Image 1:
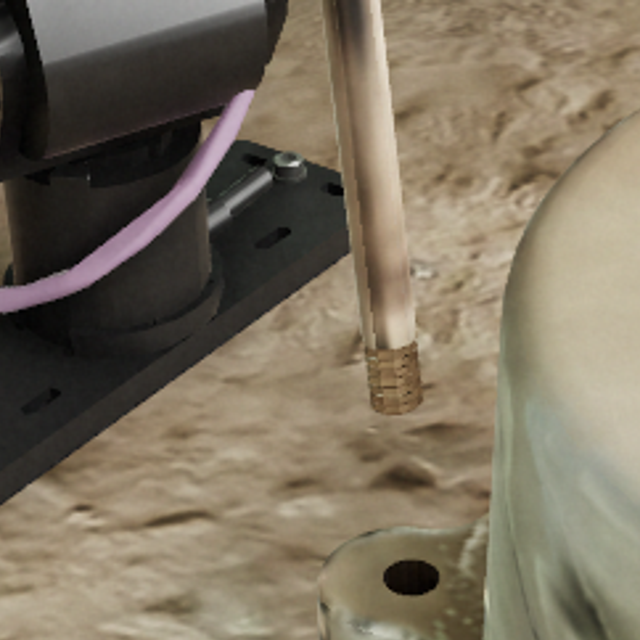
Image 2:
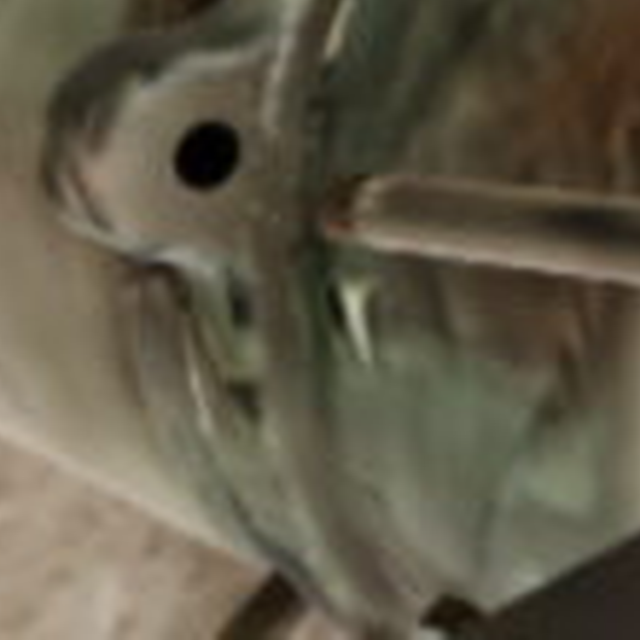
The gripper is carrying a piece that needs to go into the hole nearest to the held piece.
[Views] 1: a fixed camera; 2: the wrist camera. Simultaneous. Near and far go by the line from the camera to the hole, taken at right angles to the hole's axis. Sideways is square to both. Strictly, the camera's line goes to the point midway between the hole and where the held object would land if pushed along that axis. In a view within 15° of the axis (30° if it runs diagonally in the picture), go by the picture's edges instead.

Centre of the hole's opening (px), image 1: (411, 577)
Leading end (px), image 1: (397, 405)
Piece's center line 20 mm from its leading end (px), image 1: (375, 217)
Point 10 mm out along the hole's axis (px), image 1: (412, 504)
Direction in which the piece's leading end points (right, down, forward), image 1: [0.20, 0.84, 0.50]
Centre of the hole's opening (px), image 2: (207, 155)
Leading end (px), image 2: (341, 204)
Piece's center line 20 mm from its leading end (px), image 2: (466, 220)
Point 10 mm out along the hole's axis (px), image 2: (274, 179)
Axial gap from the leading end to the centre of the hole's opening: 21.9 mm
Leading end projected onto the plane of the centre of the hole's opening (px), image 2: (189, 149)
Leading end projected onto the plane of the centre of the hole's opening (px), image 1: (396, 572)

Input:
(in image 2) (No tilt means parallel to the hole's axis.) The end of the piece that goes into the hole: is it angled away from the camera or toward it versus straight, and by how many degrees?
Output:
Away from the camera, 11°

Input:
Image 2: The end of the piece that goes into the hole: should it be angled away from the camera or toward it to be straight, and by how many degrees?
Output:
Toward the camera, 11°

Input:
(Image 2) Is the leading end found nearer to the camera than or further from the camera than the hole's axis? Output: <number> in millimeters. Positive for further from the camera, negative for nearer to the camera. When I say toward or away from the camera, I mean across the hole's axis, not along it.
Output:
-1.8

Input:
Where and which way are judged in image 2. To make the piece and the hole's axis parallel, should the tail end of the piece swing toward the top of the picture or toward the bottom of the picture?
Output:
Down

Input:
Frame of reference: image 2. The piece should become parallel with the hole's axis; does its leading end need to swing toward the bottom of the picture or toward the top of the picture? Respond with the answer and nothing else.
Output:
Up

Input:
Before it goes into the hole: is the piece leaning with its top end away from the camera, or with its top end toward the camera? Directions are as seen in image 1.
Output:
away

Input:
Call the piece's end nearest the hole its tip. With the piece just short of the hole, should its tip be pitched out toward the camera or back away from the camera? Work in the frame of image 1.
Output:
Back away from the camera
